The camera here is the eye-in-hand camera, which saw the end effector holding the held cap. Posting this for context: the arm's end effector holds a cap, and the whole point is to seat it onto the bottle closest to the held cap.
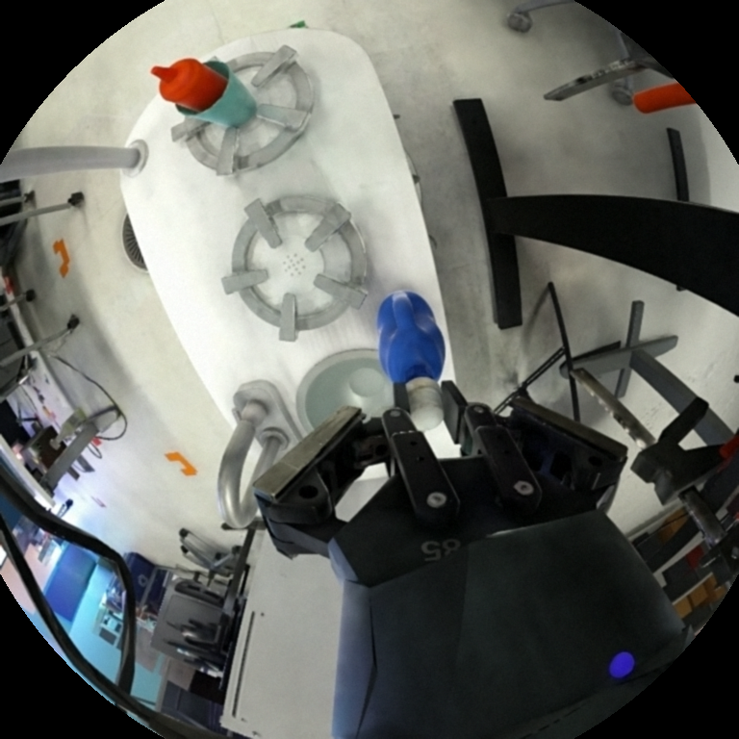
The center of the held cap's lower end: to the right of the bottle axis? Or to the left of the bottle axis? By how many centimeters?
left, 0.02 cm
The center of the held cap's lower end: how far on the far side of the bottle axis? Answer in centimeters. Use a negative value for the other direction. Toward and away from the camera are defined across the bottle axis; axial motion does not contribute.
-0.22
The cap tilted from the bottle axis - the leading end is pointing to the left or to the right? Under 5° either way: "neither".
neither
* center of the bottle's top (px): [419, 383]
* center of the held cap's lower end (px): [421, 393]
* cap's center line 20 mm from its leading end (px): [425, 414]
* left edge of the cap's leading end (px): [401, 398]
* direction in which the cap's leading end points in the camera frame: [0.01, -0.50, 0.87]
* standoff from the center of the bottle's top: 1.50 cm
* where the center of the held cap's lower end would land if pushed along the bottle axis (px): [418, 380]
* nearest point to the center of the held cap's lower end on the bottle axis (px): [422, 396]
